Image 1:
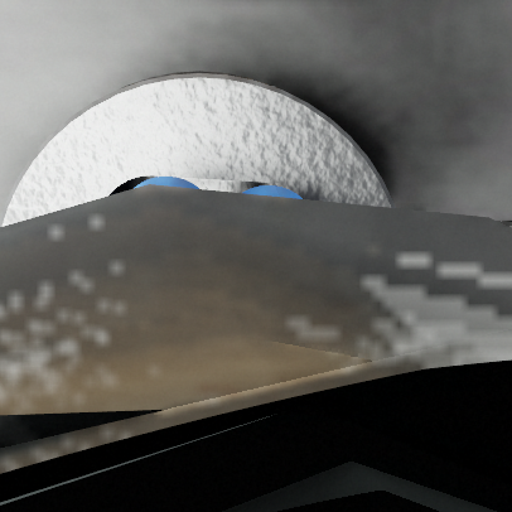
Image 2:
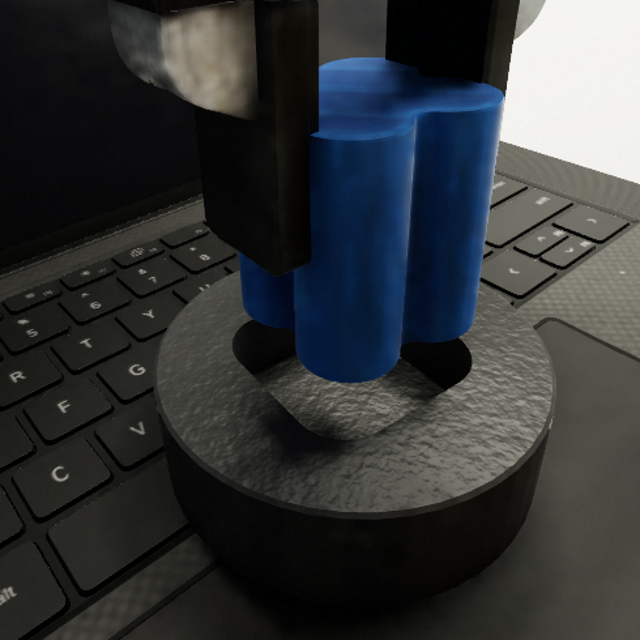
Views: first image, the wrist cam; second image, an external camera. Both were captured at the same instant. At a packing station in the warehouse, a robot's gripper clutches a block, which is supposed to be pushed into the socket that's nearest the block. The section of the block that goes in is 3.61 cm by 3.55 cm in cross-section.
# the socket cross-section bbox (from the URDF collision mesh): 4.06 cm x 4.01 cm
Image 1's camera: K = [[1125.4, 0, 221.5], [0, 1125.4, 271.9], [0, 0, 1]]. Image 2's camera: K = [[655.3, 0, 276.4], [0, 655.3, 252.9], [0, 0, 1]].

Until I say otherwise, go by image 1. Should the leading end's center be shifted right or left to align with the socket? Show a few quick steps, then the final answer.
Leading end at [212, 280], socket at [200, 285]
Gap along the axis ≈ 13.3 mm
Pushed straight in, it lands at [211, 266]
Its miss has a component of 11.3 px right
Scale that way ≈ 5.28 px/mm
Offset = 11.3 / 5.28 = 2.1 mm
So: Left
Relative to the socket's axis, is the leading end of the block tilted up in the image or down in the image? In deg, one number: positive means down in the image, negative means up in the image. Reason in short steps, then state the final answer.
Leading end at [212, 280]
10 mm back along its center line: [212, 293]
If it were straight, that would be at [213, 292]
The difference has a component of 1.1 px down in the image
At about 5.8 px/mm, that's 1.1 / 5.8 = 0.2 mm
Its back end leans asin(0.2 / 10) = 1° that way, so its leading end points up in the image
So: -1
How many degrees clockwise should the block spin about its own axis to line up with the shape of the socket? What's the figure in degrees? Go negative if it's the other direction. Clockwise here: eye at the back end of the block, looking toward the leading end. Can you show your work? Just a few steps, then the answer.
Across its leading end, its midline runs from [112, 271] to [312, 289]
Matched to the socket, that would run from [112, 274] to [312, 286]
So it's rolled about 2° clockwise
So: -2
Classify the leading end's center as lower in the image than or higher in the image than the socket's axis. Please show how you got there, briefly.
Leading end at [212, 280], socket at [200, 285]
Gap along the axis ≈ 13.3 mm
Pushed straight in, it lands at [211, 266]
Its miss has a component of 18.8 px up in the image
Scale that way ≈ 5.18 px/mm
Offset = 18.8 / 5.18 = 3.6 mm
So: Higher
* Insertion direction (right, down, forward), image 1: [-0.02, -0.19, 0.98]
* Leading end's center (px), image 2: [354, 307]
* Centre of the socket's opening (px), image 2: [348, 348]
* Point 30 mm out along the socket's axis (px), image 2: [351, 218]
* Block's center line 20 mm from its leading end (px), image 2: [357, 211]
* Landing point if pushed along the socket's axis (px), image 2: [353, 361]
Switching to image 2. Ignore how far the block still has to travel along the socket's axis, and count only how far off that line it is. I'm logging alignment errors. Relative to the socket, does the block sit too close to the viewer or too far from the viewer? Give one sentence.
It sits too close to the viewer.
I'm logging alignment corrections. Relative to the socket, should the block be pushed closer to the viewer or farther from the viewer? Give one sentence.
It should be pushed farther from the viewer.
